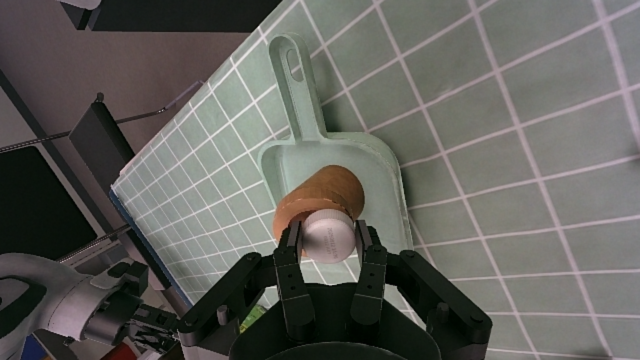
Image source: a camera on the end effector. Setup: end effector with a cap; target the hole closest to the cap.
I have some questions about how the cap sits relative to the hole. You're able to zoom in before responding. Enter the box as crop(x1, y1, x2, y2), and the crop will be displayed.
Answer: crop(270, 150, 410, 290)
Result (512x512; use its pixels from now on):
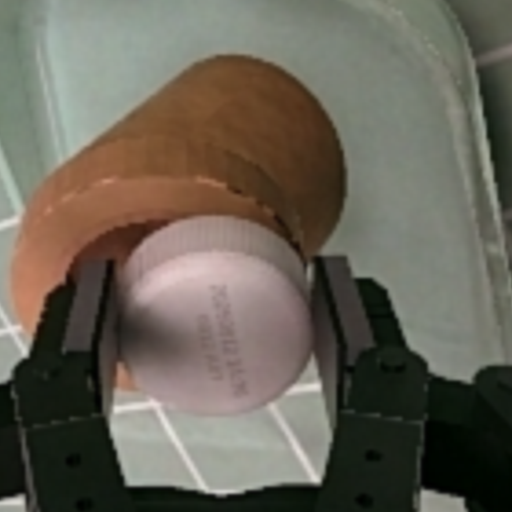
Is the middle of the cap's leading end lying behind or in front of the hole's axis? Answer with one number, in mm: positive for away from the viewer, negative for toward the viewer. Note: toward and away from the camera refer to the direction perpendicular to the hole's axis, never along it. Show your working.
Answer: Leading end at [213, 296], hole at [159, 294]
Gap along the axis ≈ 6.2 mm
Pushed straight in, it lands at [212, 276]
Its miss has a component of 16.9 px toward the viewer
Scale that way ≈ 3.3 px/mm
Offset = 16.9 / 3.3 = 5.1 mm
So: -5.1
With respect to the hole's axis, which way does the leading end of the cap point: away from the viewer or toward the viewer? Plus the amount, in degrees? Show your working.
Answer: Leading end at [213, 296]
10 mm back along its center line: [214, 325]
If it were straight, that would be at [215, 330]
The difference has a component of 4.9 px toward the viewer
At about 3.44 px/mm, that's 4.9 / 3.44 = 1.4 mm
Its rear end leans asin(1.4 / 10) = 8° that way, so its leading end points away from the viewer
So: away, 8°
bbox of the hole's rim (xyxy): [64, 220, 253, 360]
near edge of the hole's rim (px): [157, 220]
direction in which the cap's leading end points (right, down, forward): [0.00, -0.42, 0.91]
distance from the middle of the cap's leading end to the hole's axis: 13.0 mm
